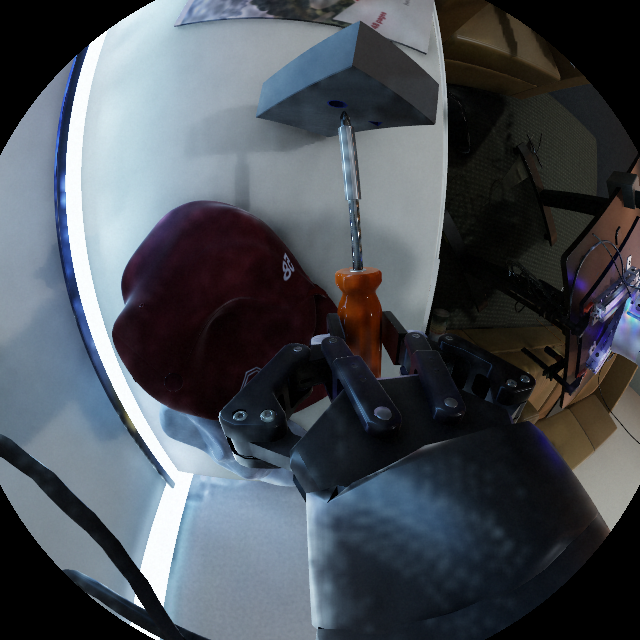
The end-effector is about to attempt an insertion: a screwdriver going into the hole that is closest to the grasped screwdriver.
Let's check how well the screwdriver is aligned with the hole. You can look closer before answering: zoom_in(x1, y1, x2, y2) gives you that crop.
zoom_in(300, 70, 400, 170)
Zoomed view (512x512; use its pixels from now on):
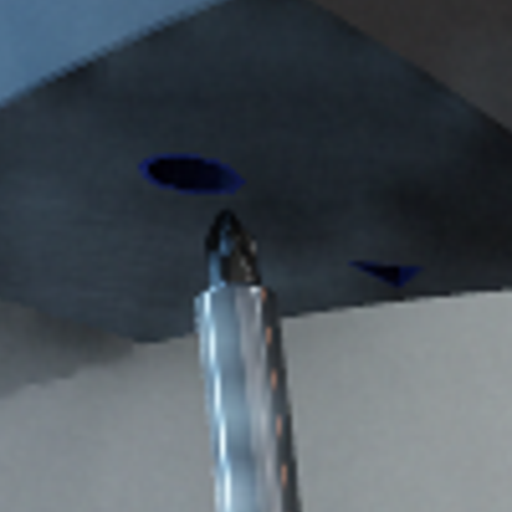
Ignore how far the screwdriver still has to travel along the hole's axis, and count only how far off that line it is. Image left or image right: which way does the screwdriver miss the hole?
Image right
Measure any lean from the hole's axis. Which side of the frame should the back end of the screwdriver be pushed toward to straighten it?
Left
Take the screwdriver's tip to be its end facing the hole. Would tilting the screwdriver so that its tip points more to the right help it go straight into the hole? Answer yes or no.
yes
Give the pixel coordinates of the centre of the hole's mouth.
(191, 175)
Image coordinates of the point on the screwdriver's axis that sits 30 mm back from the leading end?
(250, 426)
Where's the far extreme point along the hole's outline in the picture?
(189, 190)
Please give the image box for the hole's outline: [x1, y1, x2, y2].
[147, 157, 234, 191]
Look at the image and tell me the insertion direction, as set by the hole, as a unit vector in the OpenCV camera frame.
[0.15, -0.89, -0.42]
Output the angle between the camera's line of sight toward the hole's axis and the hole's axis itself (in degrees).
65°
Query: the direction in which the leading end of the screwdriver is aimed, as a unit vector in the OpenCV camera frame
[-0.09, -0.92, -0.37]
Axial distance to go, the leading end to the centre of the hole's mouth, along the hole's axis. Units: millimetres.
3.8 mm
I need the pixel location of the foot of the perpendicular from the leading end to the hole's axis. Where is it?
(186, 200)
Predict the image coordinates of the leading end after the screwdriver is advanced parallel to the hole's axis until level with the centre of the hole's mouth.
(229, 185)
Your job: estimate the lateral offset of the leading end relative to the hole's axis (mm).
5.0 mm
